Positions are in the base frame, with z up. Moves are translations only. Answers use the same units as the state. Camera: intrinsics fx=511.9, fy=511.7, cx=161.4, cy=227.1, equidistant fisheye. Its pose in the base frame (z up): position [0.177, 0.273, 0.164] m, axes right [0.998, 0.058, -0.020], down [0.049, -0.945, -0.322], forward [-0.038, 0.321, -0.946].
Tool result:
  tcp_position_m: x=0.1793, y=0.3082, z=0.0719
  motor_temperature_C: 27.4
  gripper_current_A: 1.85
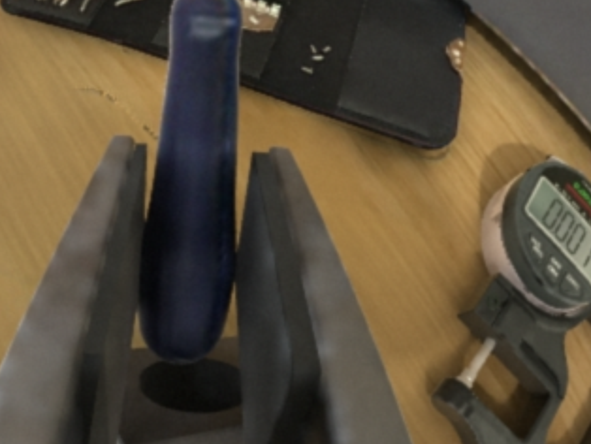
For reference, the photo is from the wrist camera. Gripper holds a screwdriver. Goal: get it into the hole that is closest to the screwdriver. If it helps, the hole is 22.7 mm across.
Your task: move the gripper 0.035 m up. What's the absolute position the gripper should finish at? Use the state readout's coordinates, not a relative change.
x=0.1793, y=0.3082, z=0.1069
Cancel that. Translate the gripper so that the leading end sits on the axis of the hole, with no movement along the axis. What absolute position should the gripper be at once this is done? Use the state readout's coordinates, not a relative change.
x=0.1828, y=0.3048, z=0.0776
